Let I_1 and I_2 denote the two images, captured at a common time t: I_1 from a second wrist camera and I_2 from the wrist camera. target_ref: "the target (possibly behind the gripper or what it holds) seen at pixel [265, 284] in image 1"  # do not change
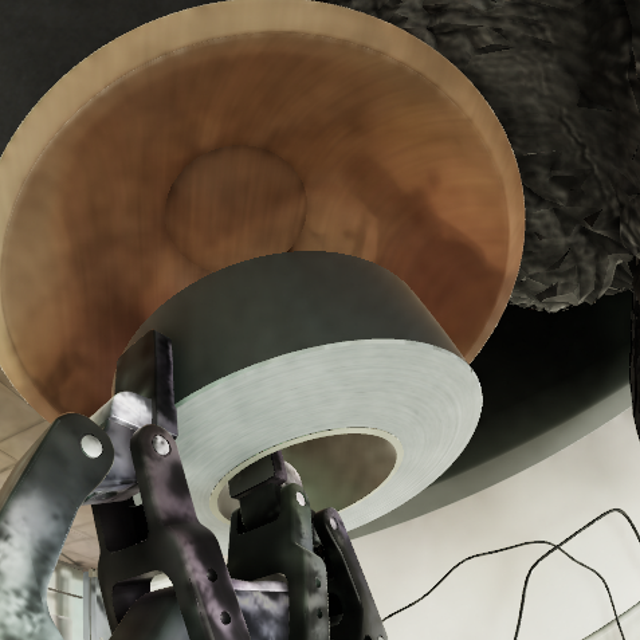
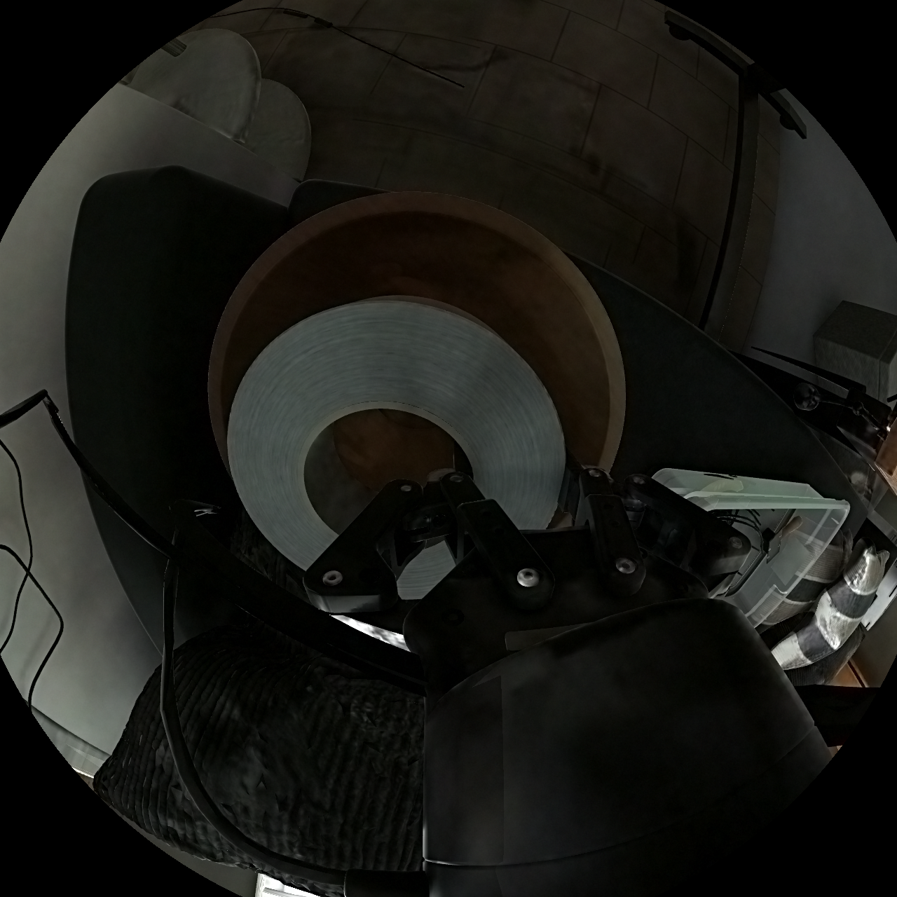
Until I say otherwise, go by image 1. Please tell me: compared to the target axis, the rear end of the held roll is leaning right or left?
Right
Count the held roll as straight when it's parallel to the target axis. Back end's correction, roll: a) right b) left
b
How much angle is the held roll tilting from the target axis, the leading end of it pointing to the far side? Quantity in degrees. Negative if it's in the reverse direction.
1
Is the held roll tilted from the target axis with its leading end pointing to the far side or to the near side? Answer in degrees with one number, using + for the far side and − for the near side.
1
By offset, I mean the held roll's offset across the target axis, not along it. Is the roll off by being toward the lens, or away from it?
Away from the lens, 5.6 mm.
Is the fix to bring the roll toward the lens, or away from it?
Toward the lens, 5.6 mm.
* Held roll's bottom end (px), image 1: [281, 398]
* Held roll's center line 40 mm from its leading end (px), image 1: [304, 471]
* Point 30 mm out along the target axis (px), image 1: [276, 315]
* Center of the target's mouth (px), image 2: [412, 411]
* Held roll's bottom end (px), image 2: [398, 440]
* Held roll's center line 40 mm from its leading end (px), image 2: [389, 480]
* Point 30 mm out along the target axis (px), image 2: [408, 426]
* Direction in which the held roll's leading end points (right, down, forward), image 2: [-0.02, -0.47, 0.88]
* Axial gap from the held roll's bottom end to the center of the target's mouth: 80.5 mm
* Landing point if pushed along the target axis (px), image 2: [411, 396]
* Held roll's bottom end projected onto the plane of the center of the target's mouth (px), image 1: [250, 297]
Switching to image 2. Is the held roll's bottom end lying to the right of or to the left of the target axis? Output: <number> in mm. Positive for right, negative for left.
-3.7
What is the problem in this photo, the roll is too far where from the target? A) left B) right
A
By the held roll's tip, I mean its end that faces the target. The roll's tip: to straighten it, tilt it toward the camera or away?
Away, by 2°.
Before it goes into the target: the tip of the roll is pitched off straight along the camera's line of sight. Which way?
Toward the lens
